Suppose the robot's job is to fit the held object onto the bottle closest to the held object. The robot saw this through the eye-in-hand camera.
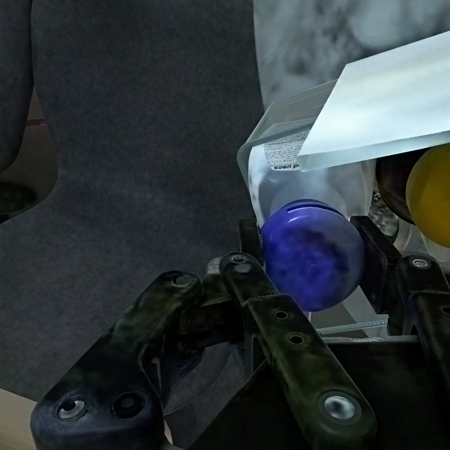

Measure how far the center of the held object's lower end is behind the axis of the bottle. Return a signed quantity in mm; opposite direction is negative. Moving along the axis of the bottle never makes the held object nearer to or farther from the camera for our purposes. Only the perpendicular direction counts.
-0.3
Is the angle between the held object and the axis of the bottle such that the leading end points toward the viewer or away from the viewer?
away
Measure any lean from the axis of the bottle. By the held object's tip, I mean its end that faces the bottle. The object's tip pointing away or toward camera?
away
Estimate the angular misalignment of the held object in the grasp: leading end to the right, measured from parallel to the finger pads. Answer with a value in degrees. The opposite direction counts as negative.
1
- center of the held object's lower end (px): (305, 251)
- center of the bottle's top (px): (306, 231)
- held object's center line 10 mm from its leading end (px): (310, 260)
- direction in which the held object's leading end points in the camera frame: [0.00, -0.29, 0.96]
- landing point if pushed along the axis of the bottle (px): (306, 230)
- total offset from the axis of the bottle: 0.3 mm
